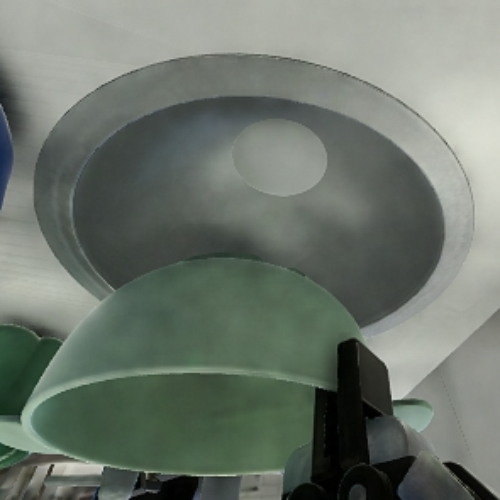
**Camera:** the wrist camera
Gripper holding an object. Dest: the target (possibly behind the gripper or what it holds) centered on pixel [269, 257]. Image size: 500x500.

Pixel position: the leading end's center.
(241,301)

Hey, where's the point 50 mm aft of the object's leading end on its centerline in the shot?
(222,418)

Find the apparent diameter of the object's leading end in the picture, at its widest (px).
166 px

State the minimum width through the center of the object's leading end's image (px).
87 px

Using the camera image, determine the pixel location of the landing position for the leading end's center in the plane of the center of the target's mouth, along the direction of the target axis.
(242,296)

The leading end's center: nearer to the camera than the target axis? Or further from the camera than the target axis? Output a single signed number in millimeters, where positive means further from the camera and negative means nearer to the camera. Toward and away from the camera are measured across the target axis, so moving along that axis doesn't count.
30

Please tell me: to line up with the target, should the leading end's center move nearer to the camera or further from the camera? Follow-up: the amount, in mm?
nearer, 30 mm

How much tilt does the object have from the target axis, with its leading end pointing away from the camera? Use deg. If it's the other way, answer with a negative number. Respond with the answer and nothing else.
-1

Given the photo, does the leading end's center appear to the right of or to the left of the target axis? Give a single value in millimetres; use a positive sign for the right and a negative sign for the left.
-9
